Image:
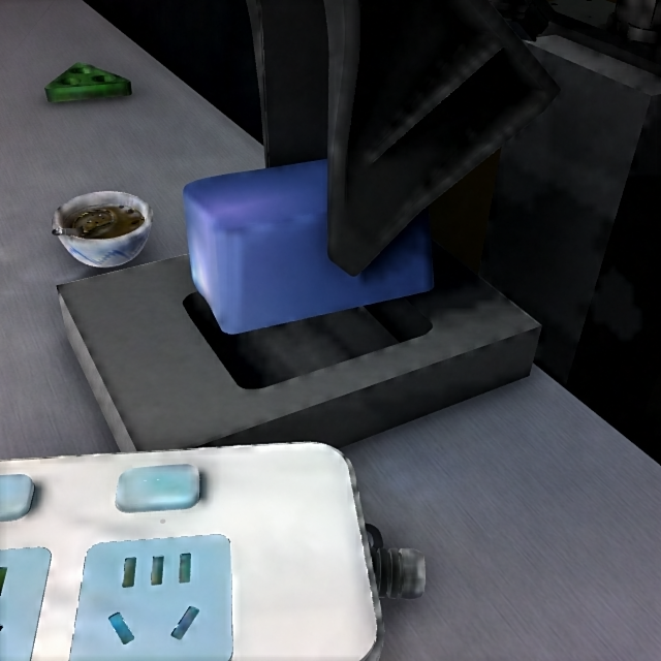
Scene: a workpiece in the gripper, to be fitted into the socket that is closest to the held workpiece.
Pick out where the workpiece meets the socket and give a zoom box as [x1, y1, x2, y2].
[130, 100, 540, 510]
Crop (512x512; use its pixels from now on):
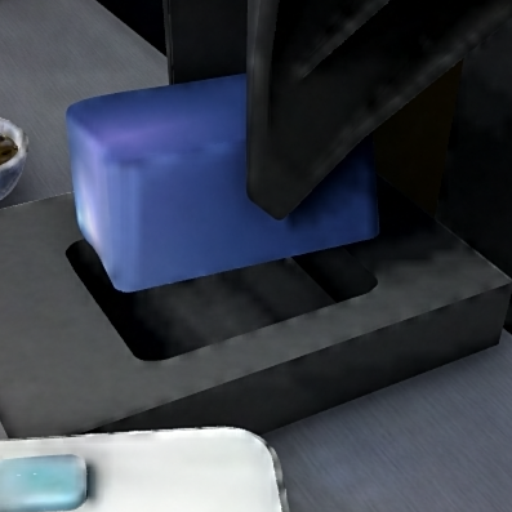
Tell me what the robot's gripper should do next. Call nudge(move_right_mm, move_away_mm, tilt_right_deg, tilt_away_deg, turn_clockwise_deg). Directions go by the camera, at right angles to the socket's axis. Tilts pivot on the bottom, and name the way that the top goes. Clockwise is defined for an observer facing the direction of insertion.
nudge(-0.5, -3.2, 6, -10, -9)
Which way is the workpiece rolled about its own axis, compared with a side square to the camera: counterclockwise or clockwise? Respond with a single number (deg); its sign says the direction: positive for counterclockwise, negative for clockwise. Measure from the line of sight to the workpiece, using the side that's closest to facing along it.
17.1
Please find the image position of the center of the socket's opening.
[218, 266]
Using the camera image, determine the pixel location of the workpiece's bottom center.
[221, 228]
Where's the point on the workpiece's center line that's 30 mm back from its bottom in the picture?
[212, 126]
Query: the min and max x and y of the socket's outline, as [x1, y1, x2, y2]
[57, 187, 386, 367]
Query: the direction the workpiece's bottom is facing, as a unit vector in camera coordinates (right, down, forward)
[0.06, 0.89, 0.46]
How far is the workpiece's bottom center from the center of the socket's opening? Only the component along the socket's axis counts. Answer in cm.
1.10 cm
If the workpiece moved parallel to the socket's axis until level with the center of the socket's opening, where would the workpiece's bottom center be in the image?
[220, 259]
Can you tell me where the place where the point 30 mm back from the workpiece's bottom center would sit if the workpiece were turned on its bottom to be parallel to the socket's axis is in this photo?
[223, 133]
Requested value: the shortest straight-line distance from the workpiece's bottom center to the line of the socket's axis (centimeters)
0.33 cm
